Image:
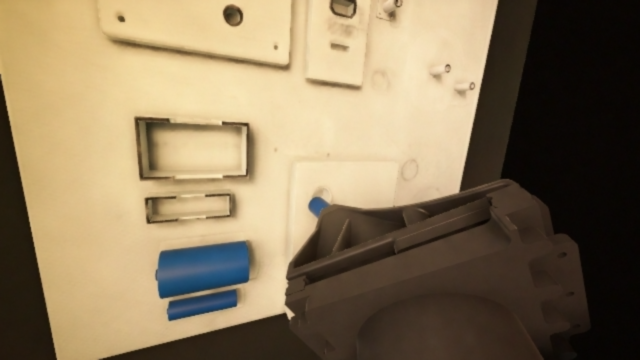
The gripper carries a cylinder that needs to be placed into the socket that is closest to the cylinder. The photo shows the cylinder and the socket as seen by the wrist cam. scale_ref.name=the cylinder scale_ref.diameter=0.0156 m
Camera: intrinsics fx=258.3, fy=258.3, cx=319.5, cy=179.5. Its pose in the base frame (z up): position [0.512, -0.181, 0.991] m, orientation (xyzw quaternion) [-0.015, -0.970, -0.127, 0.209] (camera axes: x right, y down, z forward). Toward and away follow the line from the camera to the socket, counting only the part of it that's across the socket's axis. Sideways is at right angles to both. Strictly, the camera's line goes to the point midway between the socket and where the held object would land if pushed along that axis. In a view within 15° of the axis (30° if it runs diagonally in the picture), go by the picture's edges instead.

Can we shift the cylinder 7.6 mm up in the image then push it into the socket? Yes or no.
Yes. It's already straight, so go ahead.
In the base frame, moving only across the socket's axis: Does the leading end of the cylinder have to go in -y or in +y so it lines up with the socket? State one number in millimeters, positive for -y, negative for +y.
5.9
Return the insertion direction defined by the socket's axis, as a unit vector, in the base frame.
[0.00, 0.00, -1.00]
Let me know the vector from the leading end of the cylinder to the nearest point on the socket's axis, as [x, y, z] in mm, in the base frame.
[-4.9, -5.9, 0.0]
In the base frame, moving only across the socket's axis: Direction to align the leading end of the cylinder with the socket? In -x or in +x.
-x
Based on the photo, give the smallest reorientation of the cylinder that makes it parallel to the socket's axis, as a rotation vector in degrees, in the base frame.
[-1, -1, 0]
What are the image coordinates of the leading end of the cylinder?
(316, 205)
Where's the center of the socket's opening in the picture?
(321, 197)
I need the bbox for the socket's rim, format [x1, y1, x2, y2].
[312, 187, 330, 206]
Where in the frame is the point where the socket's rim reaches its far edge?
(327, 202)
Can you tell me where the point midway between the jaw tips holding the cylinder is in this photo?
(334, 214)
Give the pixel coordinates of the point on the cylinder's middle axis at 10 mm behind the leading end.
(321, 209)
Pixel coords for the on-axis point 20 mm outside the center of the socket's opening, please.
(331, 205)
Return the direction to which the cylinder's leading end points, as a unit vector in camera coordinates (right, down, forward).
[-0.39, -0.23, 0.89]
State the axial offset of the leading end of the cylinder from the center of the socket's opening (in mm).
1.6
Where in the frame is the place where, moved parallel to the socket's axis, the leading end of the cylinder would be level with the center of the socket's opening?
(315, 204)
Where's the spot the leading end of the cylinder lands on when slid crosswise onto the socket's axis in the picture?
(321, 198)
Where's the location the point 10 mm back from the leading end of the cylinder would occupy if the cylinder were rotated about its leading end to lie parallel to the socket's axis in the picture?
(321, 209)
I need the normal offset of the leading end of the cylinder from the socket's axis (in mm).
7.6
